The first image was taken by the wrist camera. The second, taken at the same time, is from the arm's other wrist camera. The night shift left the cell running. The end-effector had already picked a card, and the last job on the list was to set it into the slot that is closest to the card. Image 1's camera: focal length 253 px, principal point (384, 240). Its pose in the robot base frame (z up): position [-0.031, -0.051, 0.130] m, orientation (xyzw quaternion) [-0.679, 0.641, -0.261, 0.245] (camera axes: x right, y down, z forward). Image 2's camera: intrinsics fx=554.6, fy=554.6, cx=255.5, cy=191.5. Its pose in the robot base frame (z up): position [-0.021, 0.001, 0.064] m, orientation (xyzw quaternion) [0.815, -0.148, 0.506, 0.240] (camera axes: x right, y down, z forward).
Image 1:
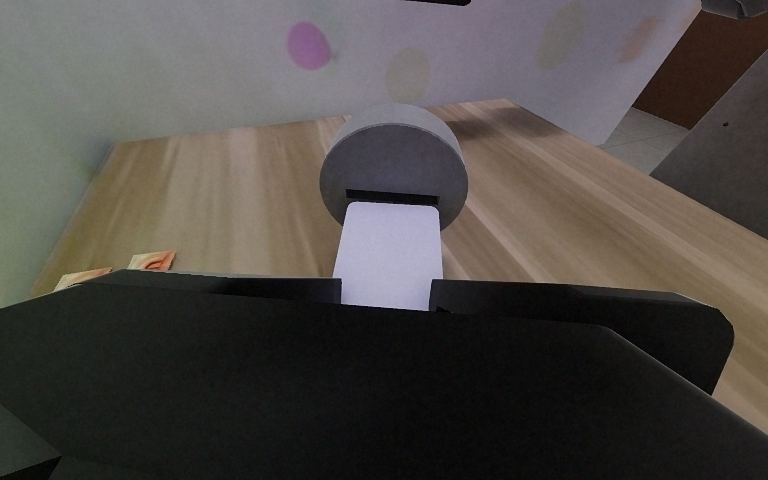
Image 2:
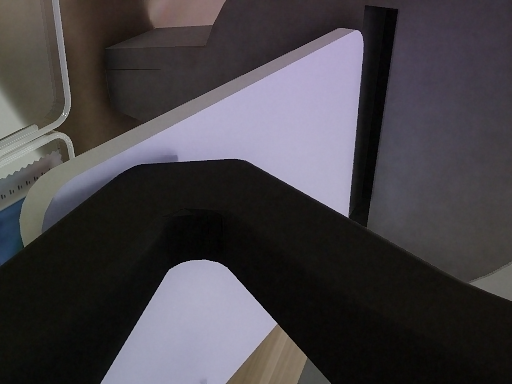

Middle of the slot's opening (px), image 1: (392, 197)
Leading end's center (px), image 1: (393, 205)
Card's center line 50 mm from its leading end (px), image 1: (387, 285)
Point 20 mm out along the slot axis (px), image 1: (390, 220)
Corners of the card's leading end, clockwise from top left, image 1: (351, 201), (435, 206), (434, 210), (352, 205)
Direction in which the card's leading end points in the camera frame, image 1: [0.08, -0.81, 0.58]
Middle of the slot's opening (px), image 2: (365, 134)
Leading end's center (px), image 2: (347, 145)
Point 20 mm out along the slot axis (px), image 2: (334, 174)
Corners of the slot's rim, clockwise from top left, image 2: (365, 5), (398, 9), (365, 239), (339, 231)
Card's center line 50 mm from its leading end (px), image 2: (205, 267)
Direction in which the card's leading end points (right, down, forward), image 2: [0.55, -0.43, 0.72]
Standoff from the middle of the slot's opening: 5.2 mm
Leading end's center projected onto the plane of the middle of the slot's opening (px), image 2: (354, 135)
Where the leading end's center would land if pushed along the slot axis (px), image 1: (393, 200)
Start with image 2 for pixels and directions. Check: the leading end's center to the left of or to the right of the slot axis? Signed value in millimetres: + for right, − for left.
-2.2
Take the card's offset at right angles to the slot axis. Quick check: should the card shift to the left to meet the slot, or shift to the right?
It should shift to the right.
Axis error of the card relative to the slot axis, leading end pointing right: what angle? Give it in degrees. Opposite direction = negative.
7
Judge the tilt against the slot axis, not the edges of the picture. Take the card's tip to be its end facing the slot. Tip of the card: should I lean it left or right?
Left.
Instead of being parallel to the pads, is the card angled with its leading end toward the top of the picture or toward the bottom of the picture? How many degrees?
0 deg
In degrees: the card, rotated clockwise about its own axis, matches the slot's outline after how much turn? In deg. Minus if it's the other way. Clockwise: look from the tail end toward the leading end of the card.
2
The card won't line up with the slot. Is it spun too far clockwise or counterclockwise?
It's spun 2° too far counterclockwise.
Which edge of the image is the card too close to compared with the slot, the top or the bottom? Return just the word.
bottom
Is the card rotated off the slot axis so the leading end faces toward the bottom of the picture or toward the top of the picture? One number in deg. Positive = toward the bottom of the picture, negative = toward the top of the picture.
0
